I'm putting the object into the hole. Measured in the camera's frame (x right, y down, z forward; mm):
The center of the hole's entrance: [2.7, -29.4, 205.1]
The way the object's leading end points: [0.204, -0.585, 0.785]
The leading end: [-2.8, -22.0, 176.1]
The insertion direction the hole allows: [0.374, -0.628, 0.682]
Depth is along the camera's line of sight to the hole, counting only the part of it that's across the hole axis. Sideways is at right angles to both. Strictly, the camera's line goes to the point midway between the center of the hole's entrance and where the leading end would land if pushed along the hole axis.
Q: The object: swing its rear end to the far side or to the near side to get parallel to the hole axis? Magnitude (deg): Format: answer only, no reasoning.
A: Far side, 10°
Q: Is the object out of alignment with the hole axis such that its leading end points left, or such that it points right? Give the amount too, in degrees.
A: Left, 6°
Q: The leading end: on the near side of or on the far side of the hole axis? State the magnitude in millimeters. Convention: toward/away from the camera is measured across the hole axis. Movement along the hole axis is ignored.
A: Near side, 15 mm
